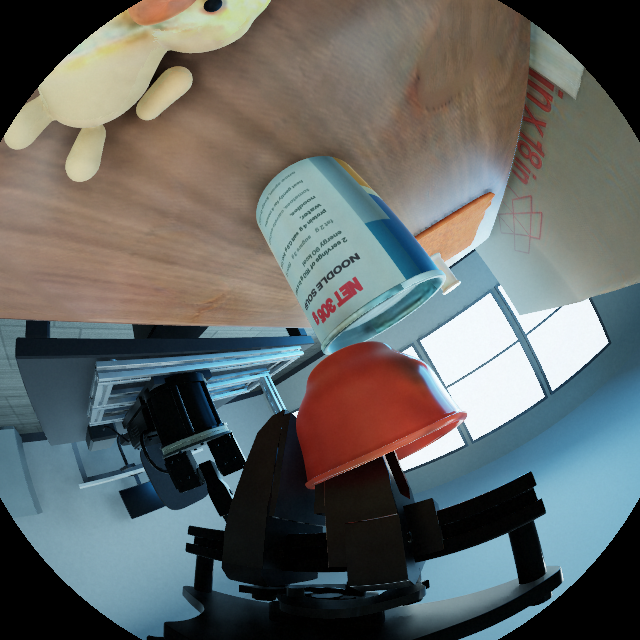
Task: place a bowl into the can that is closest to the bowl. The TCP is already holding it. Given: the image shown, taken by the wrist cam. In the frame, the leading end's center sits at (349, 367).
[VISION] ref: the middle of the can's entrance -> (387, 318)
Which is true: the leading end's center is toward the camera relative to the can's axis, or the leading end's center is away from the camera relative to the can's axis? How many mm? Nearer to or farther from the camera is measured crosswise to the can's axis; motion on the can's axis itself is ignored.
Hard to tell from this view: probably between 33.0 mm toward and 23.0 mm toward. I'd look again from closer, or from another side.
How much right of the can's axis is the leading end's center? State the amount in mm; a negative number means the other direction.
-21.3
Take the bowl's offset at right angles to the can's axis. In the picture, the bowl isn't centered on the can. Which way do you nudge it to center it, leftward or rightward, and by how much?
Rightward, 21.3 mm
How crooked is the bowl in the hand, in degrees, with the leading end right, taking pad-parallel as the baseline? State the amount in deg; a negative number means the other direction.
-9
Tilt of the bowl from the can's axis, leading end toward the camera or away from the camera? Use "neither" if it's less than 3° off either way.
away
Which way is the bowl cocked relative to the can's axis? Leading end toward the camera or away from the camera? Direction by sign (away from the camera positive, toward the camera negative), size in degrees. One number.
23
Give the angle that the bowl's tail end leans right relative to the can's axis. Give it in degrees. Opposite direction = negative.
-1
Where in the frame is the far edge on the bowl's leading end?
(361, 380)
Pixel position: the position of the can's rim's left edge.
(329, 352)
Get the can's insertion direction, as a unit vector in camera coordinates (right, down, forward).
[-0.46, -0.84, 0.29]
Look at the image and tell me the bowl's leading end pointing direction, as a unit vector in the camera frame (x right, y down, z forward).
[-0.31, -0.71, 0.64]
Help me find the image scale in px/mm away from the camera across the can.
0.4
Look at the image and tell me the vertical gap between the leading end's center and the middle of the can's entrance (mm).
12.3 mm
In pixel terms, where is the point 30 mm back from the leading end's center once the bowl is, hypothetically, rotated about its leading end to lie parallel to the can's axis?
(393, 447)
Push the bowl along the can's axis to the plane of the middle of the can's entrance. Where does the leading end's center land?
(330, 334)
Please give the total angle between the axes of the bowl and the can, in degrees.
23°
